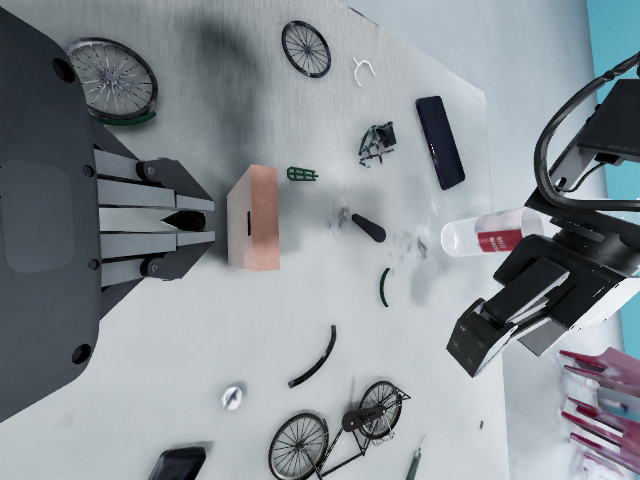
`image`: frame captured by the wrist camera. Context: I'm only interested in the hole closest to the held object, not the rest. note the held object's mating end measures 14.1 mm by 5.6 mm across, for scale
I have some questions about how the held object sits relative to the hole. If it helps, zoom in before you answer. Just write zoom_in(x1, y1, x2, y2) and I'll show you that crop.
zoom_in(140, 140, 290, 290)
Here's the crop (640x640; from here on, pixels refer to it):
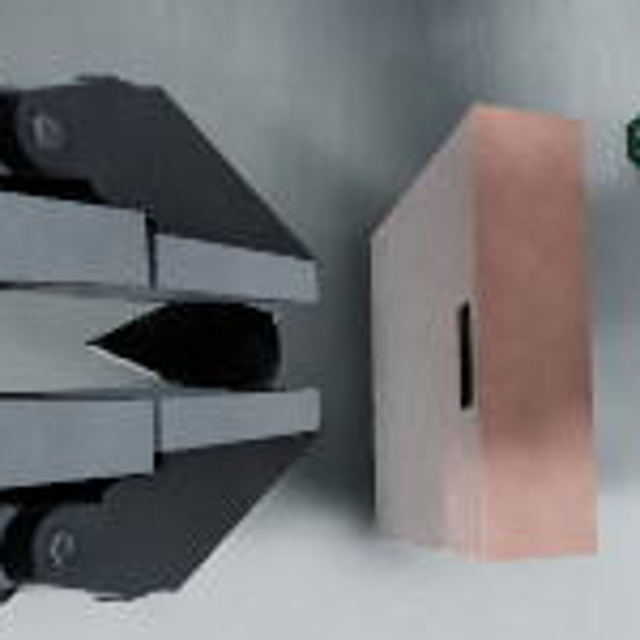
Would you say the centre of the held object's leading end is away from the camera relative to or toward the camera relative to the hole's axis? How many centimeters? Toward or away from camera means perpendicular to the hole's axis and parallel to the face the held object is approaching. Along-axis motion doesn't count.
Can't tell exactly from this view: somewhere between 0.10 cm away and 1.30 cm away. A closer look or another angle would help.
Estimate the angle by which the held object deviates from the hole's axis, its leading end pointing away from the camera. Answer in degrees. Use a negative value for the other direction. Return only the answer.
-14
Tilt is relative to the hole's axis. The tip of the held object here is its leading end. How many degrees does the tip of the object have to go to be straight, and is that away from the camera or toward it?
14°, away from the camera
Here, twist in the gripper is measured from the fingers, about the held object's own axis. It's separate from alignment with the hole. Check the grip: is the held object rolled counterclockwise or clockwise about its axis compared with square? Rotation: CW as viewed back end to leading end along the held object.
Counterclockwise
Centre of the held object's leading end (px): [282, 349]
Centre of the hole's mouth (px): [465, 355]
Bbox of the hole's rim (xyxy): [457, 300, 473, 409]
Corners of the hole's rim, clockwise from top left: [457, 308], [470, 300], [473, 405], [460, 409]
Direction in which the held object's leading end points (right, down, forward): [0.96, 0.01, 0.27]
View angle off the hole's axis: 76°
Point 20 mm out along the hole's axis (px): [331, 352]
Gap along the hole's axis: 2.65 cm
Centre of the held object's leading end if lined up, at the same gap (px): [284, 351]
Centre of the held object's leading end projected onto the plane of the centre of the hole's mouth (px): [461, 354]
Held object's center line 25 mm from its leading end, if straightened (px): [84, 344]
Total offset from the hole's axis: 0.29 cm
